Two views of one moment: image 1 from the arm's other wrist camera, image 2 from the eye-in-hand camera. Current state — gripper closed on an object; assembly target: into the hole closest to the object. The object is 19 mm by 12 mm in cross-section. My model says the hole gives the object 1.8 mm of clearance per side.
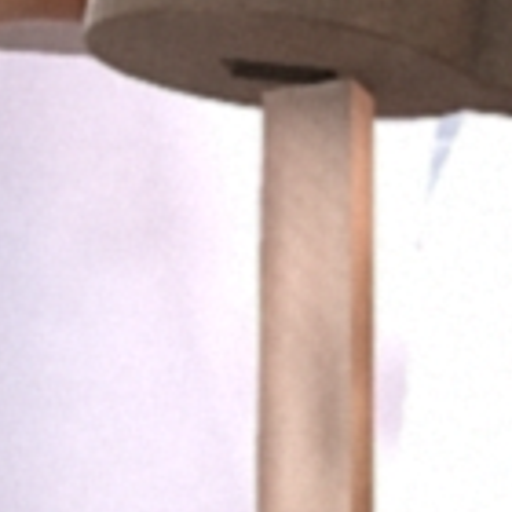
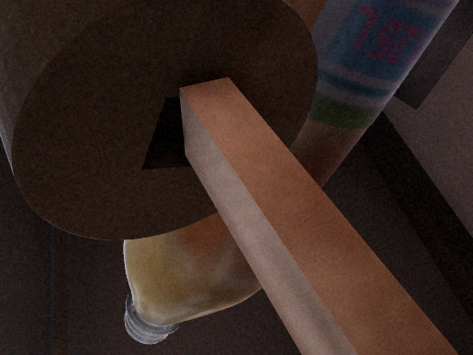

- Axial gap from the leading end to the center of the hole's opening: 3.0 mm
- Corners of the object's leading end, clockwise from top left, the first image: (262, 92), (351, 78), (373, 98), (288, 110)
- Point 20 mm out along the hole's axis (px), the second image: (216, 191)
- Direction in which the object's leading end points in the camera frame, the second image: [-0.39, -0.58, 0.71]
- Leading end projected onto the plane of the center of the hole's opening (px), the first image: (320, 81)
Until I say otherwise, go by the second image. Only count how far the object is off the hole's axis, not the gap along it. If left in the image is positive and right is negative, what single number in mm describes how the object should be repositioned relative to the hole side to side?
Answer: +7.3 mm
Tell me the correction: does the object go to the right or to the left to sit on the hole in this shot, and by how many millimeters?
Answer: To the left, 7.3 millimeters
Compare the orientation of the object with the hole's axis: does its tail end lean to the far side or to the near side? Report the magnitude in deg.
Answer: 11 degrees to the near side
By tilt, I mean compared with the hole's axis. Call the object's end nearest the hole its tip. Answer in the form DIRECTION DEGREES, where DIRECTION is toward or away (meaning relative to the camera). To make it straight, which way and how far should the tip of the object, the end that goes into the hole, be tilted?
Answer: toward 11
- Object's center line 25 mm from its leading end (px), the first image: (318, 214)
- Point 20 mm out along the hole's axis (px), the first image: (266, 170)
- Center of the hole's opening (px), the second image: (181, 134)
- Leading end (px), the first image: (318, 95)
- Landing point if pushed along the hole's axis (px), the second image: (200, 109)
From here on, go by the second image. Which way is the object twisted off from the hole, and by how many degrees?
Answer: Counterclockwise, 19°
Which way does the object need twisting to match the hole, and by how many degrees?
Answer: Clockwise, 19°
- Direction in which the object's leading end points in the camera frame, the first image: [0.01, -1.00, 0.02]
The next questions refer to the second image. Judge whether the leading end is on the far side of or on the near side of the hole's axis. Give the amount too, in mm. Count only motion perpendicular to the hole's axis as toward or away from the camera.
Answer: 3.8 mm to the near side
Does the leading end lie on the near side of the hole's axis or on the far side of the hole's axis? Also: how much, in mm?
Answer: 3.8 mm to the near side
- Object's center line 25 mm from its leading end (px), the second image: (248, 178)
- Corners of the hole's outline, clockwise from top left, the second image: (165, 97), (223, 97), (194, 165), (141, 169)
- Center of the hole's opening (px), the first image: (281, 73)
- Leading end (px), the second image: (206, 117)
